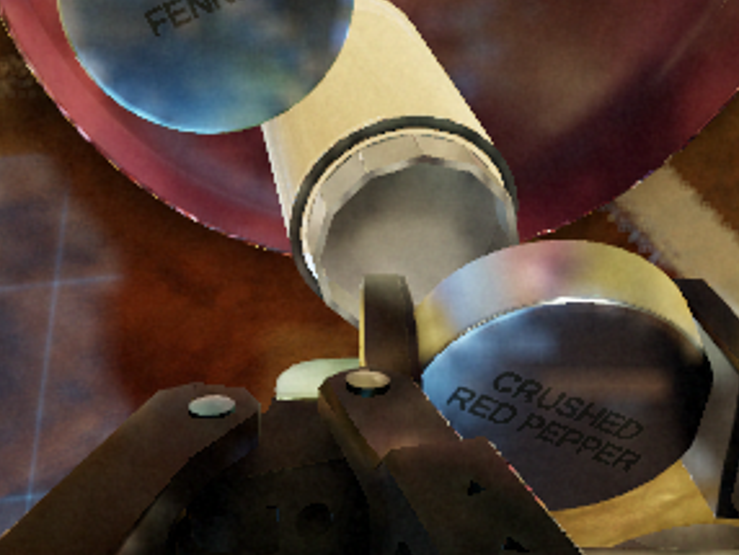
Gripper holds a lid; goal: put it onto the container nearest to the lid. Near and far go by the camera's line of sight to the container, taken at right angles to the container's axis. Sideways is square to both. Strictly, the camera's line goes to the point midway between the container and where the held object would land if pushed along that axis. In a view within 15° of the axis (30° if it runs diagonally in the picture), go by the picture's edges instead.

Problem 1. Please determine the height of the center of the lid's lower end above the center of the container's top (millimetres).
36.1 mm

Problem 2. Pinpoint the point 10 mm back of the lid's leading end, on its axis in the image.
(554, 403)

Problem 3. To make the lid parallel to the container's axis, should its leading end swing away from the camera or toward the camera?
away

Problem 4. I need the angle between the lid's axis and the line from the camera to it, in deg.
44.3°

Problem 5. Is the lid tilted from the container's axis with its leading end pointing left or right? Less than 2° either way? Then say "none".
right

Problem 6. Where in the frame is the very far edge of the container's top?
(455, 327)

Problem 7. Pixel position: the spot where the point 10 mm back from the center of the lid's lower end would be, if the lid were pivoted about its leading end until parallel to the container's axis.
(566, 396)

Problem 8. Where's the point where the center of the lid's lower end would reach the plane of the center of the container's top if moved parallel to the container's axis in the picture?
(479, 237)

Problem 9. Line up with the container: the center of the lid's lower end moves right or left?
left

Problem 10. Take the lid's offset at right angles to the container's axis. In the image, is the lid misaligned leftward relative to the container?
No

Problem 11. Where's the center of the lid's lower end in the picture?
(543, 355)
